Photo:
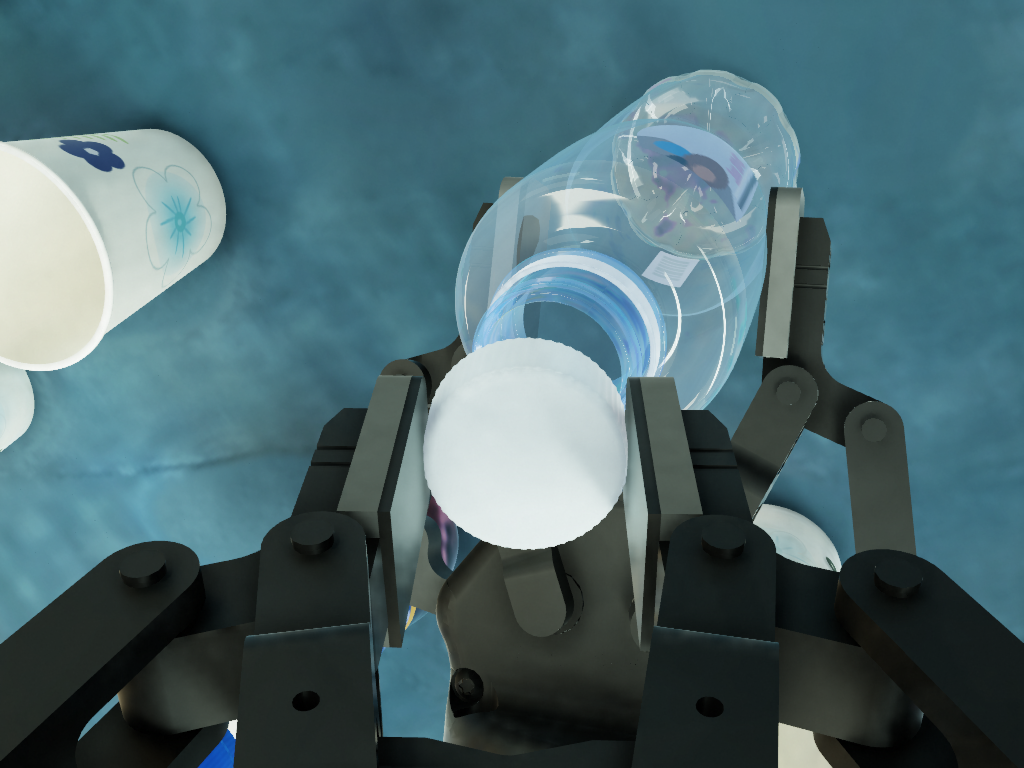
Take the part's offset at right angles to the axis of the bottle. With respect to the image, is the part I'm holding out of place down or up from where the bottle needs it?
down
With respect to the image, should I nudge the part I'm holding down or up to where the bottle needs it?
up
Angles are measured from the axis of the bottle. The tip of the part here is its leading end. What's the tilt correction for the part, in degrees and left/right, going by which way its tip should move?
15° right
